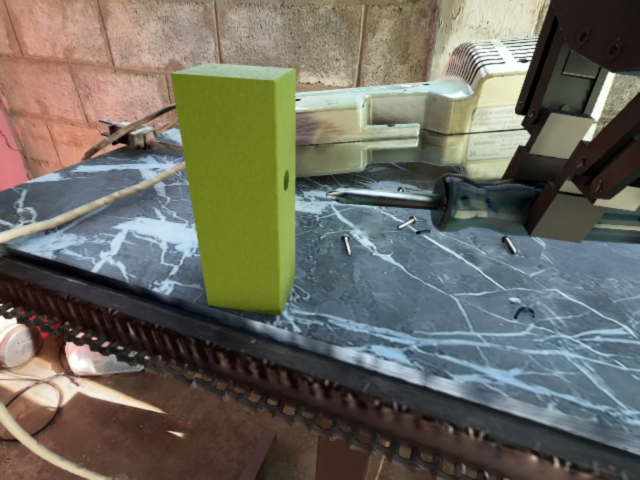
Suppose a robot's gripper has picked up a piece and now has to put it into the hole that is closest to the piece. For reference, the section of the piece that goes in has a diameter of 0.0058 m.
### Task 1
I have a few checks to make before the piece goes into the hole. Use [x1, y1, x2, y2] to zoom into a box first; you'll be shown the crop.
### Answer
[210, 110, 390, 290]
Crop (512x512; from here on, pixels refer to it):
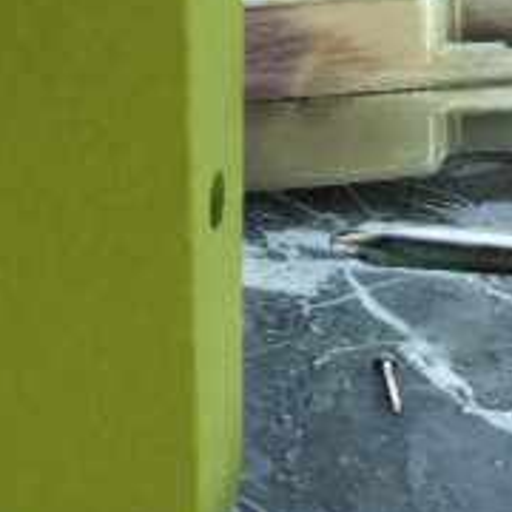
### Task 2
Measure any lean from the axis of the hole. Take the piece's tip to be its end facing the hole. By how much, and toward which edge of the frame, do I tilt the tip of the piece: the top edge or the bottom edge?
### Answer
2° toward the top edge
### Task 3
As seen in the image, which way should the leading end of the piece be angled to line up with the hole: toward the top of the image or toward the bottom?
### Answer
top
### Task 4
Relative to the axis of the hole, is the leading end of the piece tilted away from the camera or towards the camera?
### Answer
towards
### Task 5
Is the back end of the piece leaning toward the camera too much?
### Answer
No
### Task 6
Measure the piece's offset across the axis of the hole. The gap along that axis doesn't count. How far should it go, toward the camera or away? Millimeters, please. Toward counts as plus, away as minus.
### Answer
-7 mm
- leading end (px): [330, 240]
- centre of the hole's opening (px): [217, 201]
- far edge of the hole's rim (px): [223, 202]
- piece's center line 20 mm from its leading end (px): [487, 251]
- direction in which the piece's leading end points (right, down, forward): [-1.00, -0.07, 0.00]
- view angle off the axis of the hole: 77°
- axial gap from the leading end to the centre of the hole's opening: 17 mm
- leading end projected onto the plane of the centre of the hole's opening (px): [203, 226]
